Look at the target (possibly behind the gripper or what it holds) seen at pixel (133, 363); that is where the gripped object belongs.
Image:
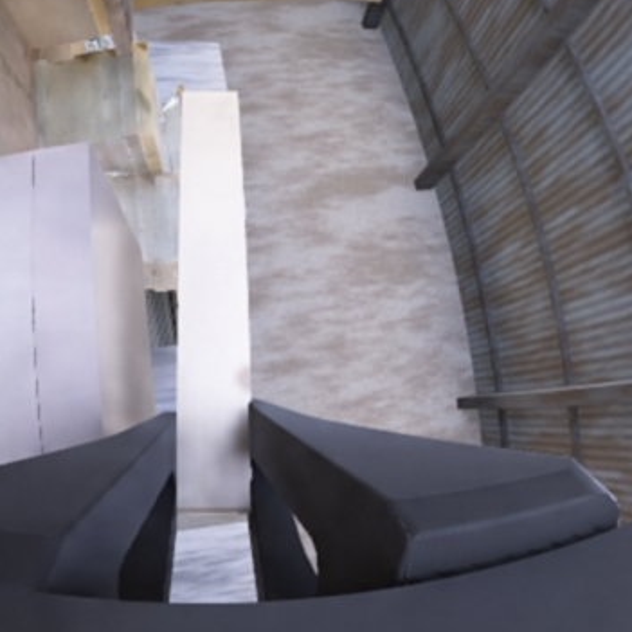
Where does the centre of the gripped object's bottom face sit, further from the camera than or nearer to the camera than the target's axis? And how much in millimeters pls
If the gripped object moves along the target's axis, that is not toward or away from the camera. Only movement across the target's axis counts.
Can't tell exactly from this view: probably between 11.0 mm nearer and 5.0 mm further. I'd look again from closer, or from another side.
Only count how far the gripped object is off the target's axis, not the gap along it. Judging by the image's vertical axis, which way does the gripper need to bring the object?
Down
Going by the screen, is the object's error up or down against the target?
The error is up on the screen.
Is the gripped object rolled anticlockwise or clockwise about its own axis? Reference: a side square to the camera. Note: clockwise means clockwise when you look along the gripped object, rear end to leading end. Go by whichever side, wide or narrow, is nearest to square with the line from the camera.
Clockwise
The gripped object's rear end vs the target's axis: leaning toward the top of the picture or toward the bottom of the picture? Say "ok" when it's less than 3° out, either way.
Down
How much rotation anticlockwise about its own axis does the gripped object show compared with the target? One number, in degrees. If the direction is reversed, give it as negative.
-7.5
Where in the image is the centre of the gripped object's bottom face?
[187, 335]
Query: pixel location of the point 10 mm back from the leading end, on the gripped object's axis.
[220, 335]
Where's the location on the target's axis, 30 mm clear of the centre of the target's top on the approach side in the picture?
[226, 354]
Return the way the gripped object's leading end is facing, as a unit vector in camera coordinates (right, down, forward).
[-1.00, 0.01, 0.01]
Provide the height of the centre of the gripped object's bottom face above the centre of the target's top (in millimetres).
18.4
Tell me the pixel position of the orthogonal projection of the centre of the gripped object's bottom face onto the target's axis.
[190, 358]
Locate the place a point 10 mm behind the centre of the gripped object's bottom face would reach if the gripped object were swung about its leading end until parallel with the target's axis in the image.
[220, 332]
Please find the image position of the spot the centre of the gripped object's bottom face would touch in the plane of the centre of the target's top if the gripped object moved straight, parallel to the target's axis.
[129, 341]
